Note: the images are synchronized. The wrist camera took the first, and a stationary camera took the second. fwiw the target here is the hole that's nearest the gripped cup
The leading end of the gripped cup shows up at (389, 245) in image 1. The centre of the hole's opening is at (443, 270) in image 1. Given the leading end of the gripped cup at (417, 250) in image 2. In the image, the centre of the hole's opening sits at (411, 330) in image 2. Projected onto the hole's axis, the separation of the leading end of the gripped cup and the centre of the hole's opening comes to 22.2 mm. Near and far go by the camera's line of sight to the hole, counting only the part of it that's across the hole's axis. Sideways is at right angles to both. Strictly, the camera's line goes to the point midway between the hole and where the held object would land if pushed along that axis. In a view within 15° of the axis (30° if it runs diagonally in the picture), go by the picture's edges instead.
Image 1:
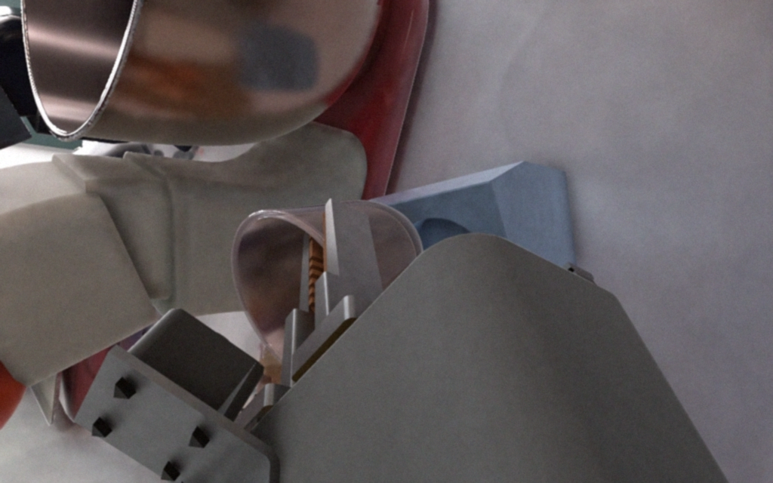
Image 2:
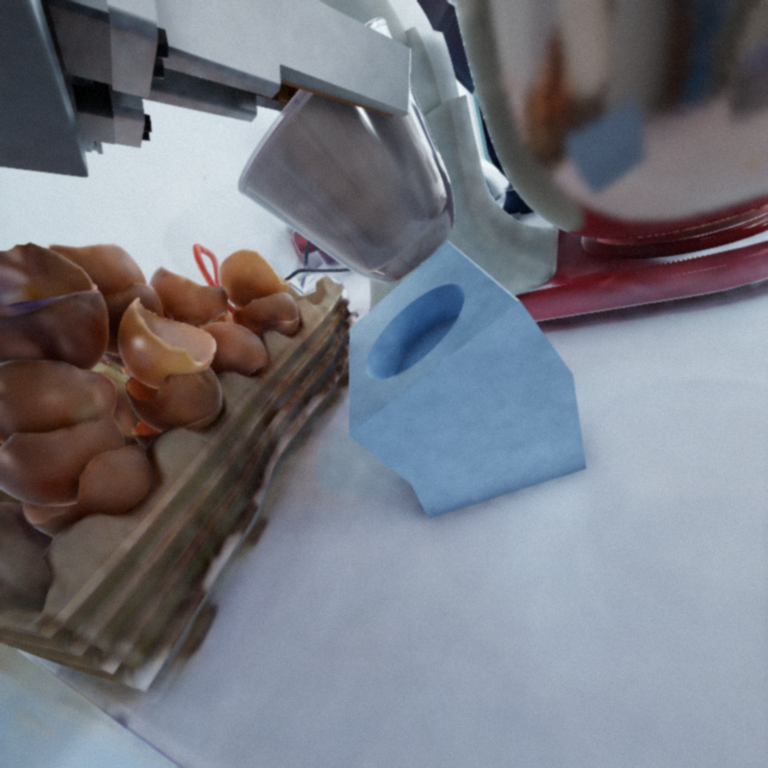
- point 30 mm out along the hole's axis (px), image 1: (410, 295)
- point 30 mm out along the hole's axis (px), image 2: (365, 281)
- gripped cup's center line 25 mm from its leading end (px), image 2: (377, 201)
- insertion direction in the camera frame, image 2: [0.67, 0.61, 0.43]
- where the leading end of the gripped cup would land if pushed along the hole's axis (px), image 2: (448, 288)
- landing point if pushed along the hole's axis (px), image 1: (414, 229)
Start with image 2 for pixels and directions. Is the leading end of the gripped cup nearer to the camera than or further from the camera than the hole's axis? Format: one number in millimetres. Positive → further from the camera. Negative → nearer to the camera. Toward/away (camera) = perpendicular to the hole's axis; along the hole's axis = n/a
7.3
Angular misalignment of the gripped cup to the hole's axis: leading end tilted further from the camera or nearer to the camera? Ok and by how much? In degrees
0 deg
